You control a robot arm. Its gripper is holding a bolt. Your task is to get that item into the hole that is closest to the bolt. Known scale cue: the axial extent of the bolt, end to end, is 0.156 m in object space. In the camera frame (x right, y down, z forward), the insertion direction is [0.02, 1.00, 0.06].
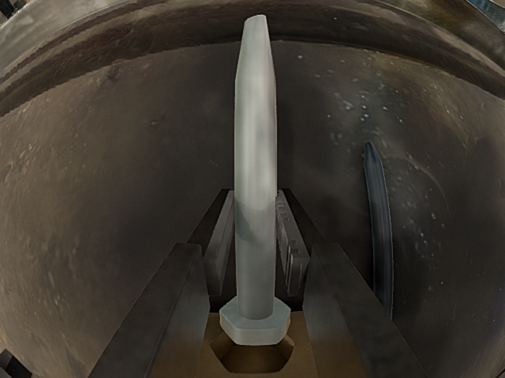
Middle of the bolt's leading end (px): (255, 327)
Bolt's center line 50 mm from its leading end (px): (255, 237)
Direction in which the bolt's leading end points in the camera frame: [0.00, 1.00, 0.07]
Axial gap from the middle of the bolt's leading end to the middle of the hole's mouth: 3.7 mm
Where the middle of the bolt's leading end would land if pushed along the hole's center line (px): (255, 332)
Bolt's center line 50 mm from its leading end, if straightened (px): (254, 237)

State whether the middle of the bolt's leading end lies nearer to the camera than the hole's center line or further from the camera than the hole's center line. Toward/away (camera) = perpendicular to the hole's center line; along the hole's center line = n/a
Further

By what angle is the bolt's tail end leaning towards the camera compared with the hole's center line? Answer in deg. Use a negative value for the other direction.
0

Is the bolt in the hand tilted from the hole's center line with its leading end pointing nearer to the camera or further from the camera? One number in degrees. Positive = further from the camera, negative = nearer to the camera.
0

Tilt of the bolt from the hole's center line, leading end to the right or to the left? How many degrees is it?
Left, 1°
